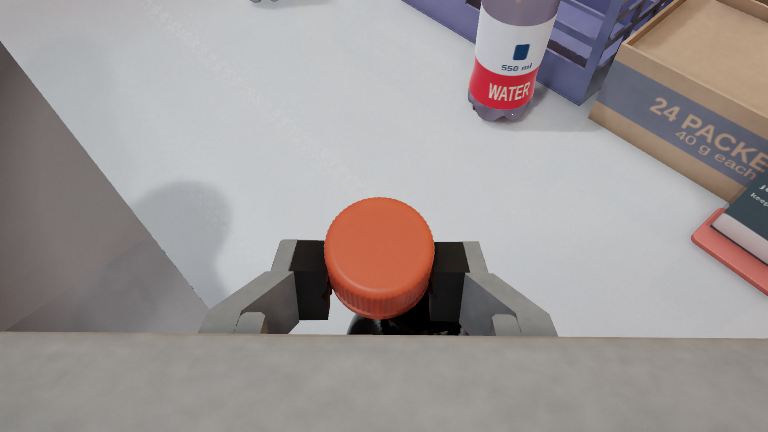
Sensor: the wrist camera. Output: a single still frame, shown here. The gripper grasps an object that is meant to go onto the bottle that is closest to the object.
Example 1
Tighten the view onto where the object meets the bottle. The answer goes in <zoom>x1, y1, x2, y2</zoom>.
<zoom>260, 140, 530, 410</zoom>
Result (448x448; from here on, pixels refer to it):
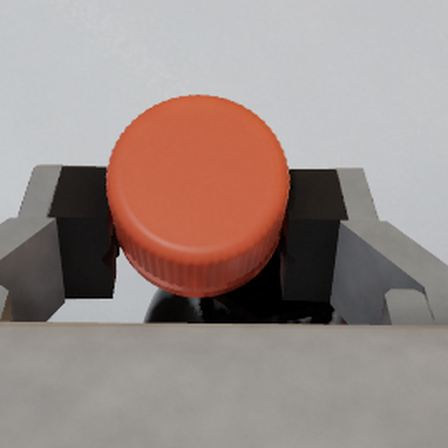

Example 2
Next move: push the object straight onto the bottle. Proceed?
No. Tilt the object's tail end 9.1° away from the viewer, pivoting on its lower end. Shift the object 13.2 mm to the right and 5.8 mm toward the viewer. Then push it straight on.
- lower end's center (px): (198, 214)
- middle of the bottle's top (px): (270, 262)
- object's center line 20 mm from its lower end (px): (197, 175)
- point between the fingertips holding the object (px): (199, 192)
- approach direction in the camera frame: [0.03, 0.55, 0.84]
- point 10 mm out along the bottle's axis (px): (272, 238)
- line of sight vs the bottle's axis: 23.8°
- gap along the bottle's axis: 7.8 mm
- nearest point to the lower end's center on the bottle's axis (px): (272, 244)
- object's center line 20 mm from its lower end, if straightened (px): (194, 157)
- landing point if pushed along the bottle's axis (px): (200, 233)
